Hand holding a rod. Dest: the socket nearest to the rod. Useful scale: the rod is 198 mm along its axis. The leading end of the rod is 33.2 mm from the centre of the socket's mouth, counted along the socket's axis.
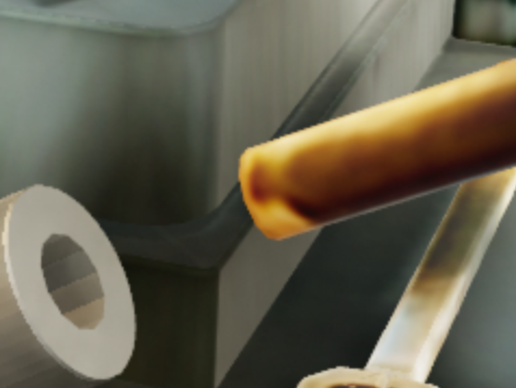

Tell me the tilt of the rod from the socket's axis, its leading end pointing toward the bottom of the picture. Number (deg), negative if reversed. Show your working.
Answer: Leading end at (263, 194)
30 mm back along its center line: (468, 128)
If it were straight, that would be at (457, 108)
The difference has a component of 22.6 px toward the bottom of the picture
At about 7.86 px/mm, that's 22.6 / 7.86 = 2.9 mm
Its rear end leans asin(2.9 / 30) = 6° that way, so its leading end points toward the top of the picture
Answer: -6
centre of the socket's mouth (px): (73, 281)
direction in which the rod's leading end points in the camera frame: [-0.80, 0.31, 0.51]
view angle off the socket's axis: 59 deg
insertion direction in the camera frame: [-0.75, 0.39, 0.53]
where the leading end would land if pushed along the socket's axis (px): (70, 279)
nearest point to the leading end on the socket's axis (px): (265, 196)
